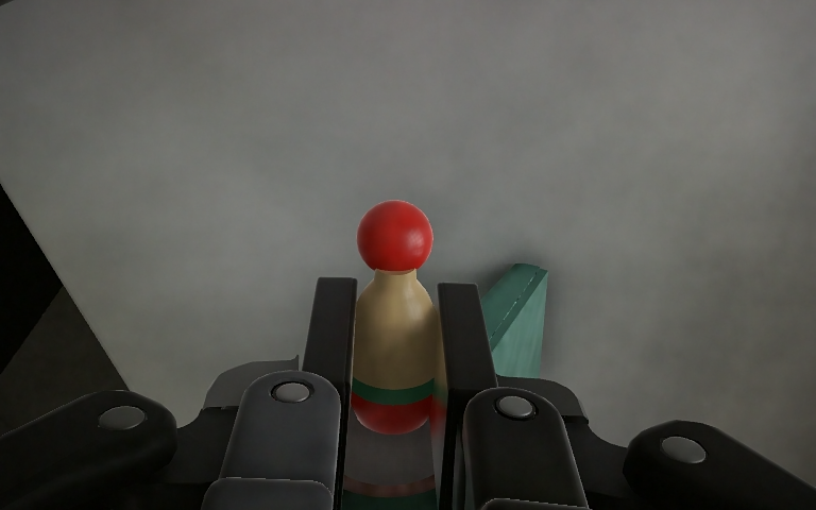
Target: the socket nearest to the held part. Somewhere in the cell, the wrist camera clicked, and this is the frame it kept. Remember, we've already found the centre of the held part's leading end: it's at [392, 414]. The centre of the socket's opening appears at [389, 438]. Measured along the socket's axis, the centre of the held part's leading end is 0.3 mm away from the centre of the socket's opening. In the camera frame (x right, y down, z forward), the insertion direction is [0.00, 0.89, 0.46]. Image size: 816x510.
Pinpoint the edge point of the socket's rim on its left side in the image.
[322, 439]
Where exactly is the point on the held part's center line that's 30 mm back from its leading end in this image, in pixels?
[395, 259]
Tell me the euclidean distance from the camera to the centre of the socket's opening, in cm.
14.5 cm
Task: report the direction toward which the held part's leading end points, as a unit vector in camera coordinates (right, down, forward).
[-0.03, 0.89, 0.46]
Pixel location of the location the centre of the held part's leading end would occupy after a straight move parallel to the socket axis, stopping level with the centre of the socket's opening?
[392, 415]
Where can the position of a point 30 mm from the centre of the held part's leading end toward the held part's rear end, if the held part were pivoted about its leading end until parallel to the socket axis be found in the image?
[390, 259]
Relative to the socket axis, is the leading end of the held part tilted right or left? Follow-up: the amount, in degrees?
Left, 1 degree
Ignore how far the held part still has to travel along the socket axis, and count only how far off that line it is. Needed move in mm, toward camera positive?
6.1 mm
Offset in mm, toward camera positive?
-6.1 mm
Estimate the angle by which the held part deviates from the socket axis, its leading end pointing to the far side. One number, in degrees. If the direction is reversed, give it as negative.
0
